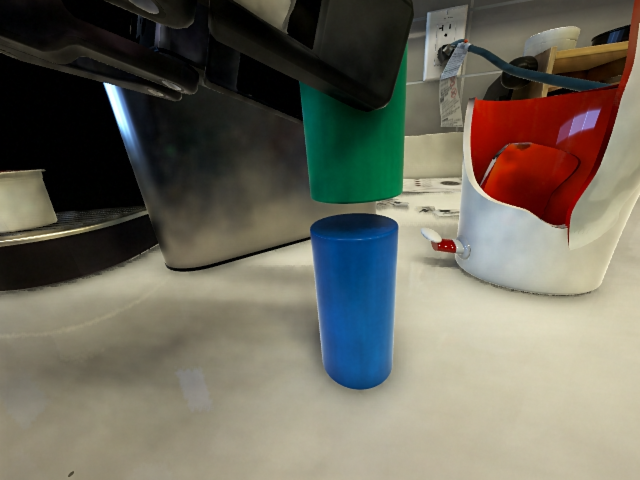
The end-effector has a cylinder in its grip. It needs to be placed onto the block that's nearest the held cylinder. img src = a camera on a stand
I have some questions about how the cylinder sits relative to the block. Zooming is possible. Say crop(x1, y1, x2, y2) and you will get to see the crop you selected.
crop(270, 60, 500, 290)
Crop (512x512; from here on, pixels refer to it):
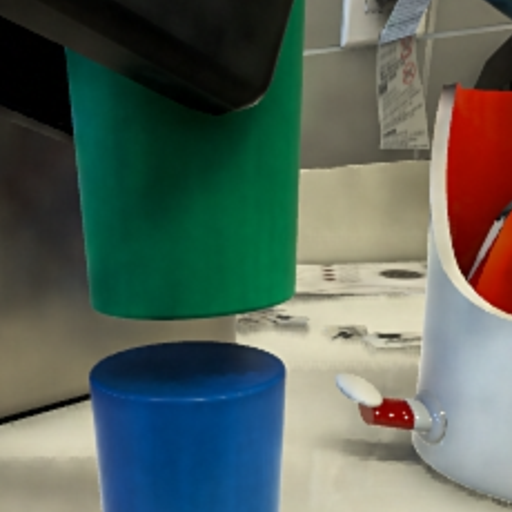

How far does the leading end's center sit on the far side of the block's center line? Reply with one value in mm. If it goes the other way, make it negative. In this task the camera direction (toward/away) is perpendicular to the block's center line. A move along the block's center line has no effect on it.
1.3

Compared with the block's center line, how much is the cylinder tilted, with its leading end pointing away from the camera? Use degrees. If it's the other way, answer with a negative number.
0

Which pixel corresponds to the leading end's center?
(190,300)

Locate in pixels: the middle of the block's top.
(184,364)

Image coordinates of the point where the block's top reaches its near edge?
(185,398)

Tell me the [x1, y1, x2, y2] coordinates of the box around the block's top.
[89, 340, 286, 398]

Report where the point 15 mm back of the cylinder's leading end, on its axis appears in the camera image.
(186,192)

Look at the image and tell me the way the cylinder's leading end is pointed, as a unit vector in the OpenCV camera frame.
[0.09, 0.94, 0.34]

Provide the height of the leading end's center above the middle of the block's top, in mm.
9.5 mm

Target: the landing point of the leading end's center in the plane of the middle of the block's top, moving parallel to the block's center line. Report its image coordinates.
(191,361)

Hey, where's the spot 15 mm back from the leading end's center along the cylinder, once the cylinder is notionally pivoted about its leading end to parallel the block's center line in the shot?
(187,192)
